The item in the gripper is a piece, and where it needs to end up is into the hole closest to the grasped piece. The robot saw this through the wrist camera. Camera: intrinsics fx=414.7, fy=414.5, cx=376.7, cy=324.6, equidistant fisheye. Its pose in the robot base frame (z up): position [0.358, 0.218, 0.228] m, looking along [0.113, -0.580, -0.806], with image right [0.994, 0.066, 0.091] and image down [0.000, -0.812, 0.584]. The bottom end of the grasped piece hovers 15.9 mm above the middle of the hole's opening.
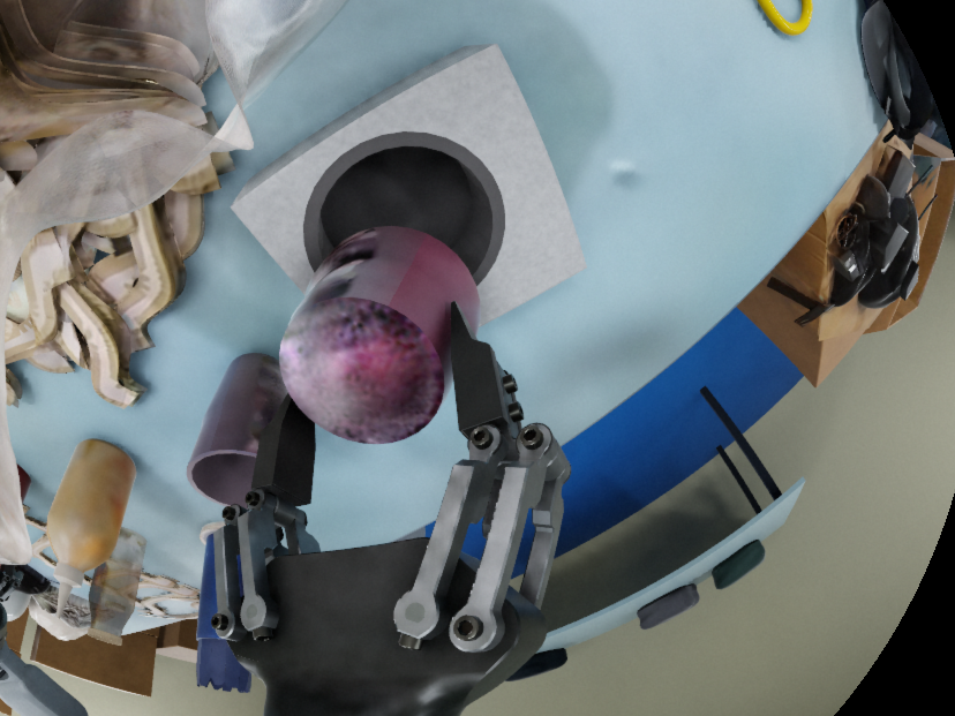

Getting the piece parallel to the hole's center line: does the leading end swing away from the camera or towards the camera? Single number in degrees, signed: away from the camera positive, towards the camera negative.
-15
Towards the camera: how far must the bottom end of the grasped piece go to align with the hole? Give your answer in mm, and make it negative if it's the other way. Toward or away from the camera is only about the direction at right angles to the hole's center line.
+29.4
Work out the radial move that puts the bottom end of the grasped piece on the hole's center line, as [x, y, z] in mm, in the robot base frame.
[5.7, 33.3, 0.0]
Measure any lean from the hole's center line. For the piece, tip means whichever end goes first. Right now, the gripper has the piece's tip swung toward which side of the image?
Right
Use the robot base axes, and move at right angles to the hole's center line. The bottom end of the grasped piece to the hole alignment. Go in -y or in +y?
+y
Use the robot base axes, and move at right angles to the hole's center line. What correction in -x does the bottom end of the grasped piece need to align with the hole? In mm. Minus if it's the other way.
-5.7
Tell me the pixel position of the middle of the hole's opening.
(407, 234)
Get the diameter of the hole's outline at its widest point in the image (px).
176
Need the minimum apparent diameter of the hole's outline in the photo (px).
159
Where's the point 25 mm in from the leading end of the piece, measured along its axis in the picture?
(381, 333)
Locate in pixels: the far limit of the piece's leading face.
(410, 383)
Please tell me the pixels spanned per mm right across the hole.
2.1
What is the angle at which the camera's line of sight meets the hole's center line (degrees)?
25
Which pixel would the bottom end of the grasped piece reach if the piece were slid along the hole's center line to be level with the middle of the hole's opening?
(390, 293)
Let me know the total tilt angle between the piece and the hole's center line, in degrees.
22
